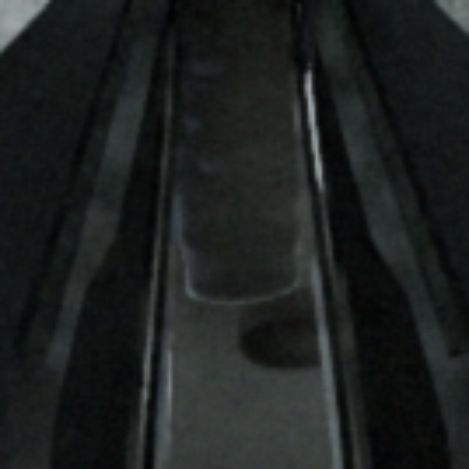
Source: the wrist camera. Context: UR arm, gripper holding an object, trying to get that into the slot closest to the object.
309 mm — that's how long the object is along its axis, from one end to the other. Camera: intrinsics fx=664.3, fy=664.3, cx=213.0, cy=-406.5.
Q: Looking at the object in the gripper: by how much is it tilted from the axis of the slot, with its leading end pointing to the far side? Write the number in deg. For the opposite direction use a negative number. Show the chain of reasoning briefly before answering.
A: If it were straight, the object would be seen about 25° from end-on
It's seen about 20° from end-on
Its tail end leans 25 - 20 = 5° to the near side, so its leading end points to the far side
Final answer: +5
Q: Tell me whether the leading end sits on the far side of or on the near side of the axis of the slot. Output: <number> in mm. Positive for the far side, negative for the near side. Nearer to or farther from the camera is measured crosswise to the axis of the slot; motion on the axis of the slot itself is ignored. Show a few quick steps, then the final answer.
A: Leading end at (242, 286), slot at (301, 325)
Gap along the axis ≈ 19.2 mm
Pushed straight in, it lands at (242, 348)
Its miss has a component of 30.9 px to the near side
Scale that way ≈ 7.06 px/mm
Offset = 30.9 / 7.06 = 4.4 mm
Final answer: -4.4
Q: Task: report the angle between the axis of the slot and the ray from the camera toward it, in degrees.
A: 24 degrees
